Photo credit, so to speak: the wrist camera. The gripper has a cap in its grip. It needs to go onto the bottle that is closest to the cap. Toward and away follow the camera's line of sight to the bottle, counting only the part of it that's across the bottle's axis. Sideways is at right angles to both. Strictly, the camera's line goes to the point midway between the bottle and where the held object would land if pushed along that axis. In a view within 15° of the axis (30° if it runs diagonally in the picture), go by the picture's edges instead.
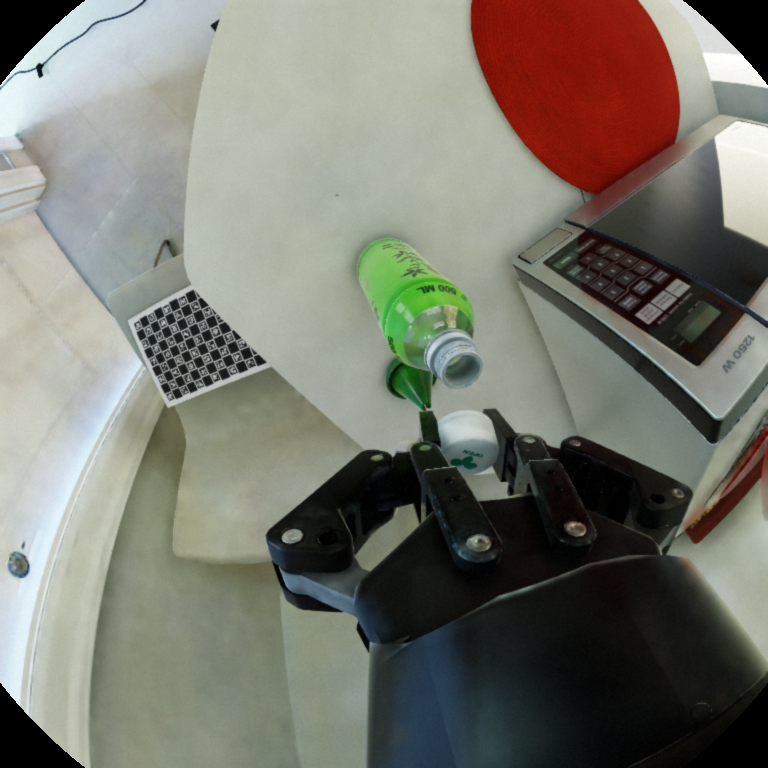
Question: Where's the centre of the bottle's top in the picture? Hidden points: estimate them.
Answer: (462, 371)
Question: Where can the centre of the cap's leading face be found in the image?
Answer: (462, 430)
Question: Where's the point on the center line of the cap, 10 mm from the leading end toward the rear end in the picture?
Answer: (465, 447)
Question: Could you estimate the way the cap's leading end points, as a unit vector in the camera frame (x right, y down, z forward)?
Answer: [0.01, -0.64, 0.76]
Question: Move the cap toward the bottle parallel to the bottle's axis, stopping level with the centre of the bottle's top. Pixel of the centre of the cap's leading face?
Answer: (437, 385)
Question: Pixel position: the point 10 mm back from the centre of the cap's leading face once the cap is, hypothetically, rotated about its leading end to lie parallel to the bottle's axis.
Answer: (470, 445)
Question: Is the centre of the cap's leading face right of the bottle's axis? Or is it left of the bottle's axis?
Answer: left
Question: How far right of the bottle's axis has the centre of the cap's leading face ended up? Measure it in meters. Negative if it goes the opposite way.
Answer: -0.0161
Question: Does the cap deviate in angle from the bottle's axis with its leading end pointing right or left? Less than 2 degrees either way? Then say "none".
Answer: right
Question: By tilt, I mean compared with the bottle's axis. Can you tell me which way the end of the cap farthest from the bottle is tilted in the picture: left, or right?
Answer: Left
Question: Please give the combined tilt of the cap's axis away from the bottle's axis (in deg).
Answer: 13.0
